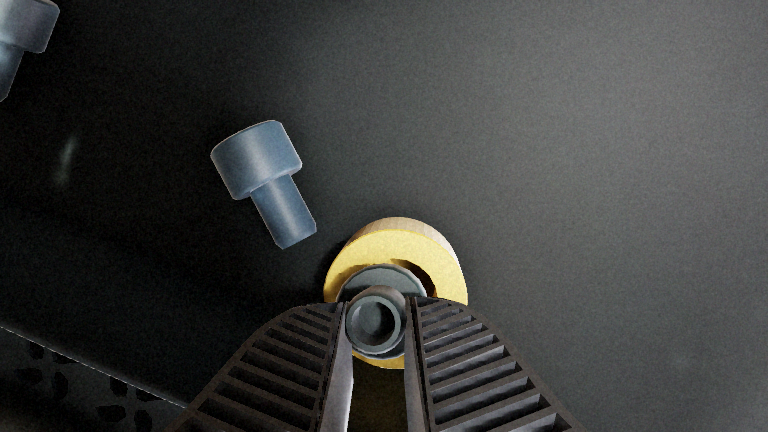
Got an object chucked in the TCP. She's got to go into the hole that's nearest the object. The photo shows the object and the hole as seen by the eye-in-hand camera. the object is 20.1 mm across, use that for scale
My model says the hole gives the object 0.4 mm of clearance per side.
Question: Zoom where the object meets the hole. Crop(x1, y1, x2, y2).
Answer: crop(280, 180, 520, 420)
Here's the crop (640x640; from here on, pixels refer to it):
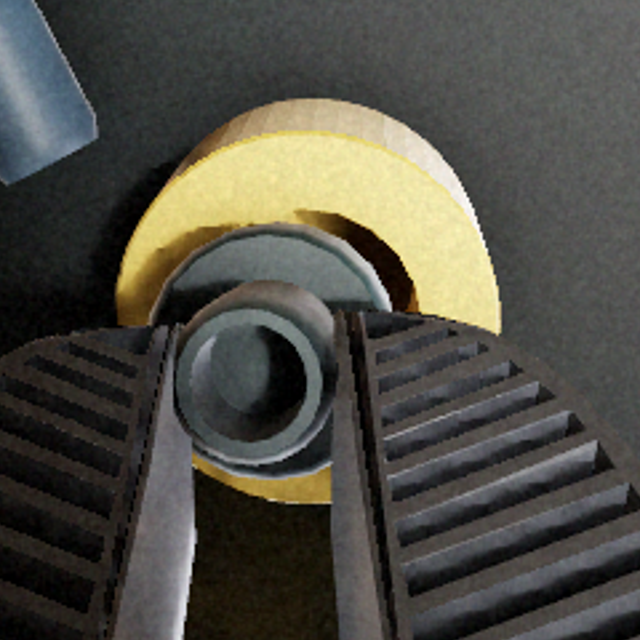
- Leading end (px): (281, 335)
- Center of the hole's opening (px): (305, 322)
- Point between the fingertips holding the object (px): (260, 417)
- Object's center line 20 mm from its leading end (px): (262, 362)
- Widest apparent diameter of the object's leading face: 230 px
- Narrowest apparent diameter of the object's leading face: 223 px
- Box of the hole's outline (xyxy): [191, 210, 420, 432]
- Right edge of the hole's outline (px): (419, 343)
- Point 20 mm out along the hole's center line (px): (293, 396)
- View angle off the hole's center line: 17°
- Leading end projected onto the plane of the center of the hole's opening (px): (283, 323)
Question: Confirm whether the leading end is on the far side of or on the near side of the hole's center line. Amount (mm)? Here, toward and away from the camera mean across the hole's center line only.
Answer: 0.5 mm to the far side
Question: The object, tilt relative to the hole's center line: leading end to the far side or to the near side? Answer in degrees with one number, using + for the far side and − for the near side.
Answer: 11
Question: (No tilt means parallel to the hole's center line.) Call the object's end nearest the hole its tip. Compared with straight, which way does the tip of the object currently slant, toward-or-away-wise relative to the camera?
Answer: Away from the camera
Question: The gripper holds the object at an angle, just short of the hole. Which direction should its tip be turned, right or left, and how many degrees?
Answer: Left, 3 degrees
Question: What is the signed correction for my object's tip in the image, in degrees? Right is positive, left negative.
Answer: -3°
